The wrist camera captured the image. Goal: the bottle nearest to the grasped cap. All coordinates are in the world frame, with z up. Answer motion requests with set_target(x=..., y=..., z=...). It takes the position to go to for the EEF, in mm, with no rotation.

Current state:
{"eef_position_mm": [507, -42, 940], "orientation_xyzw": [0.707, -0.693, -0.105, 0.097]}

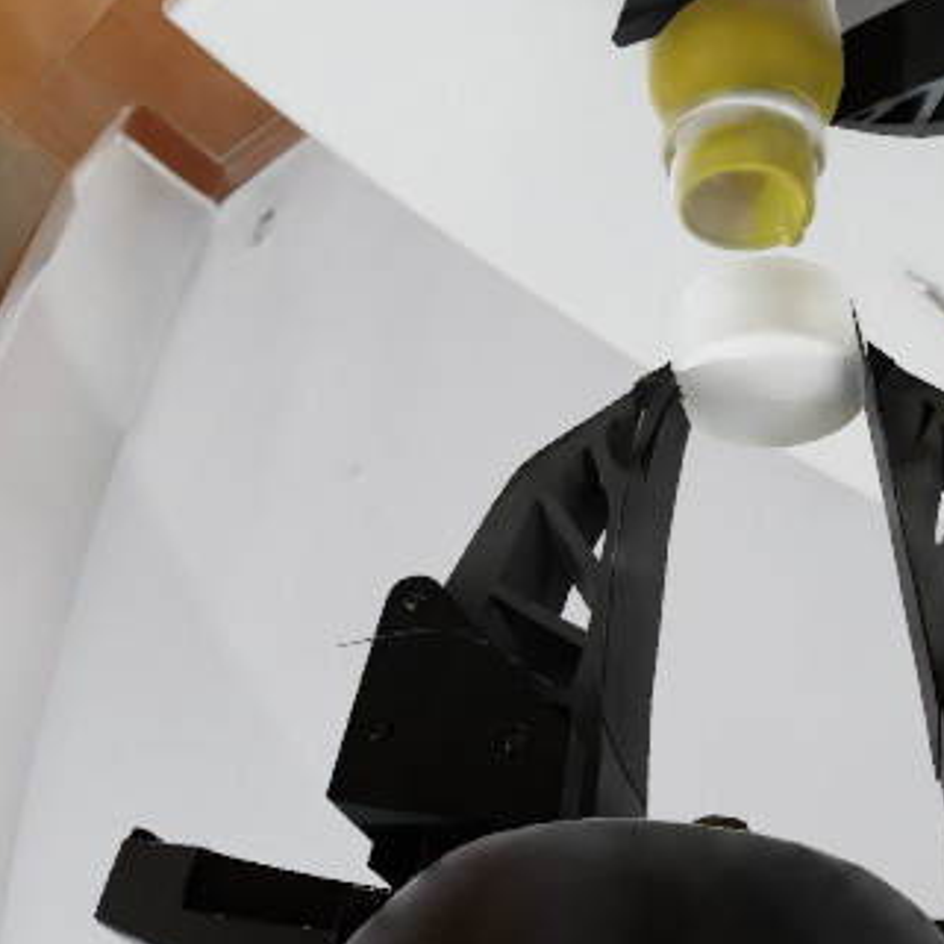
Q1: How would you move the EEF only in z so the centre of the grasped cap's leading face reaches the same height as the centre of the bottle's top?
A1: set_target(x=507, y=-42, z=917)
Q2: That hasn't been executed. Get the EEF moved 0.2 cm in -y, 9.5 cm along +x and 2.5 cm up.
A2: set_target(x=602, y=-44, z=965)
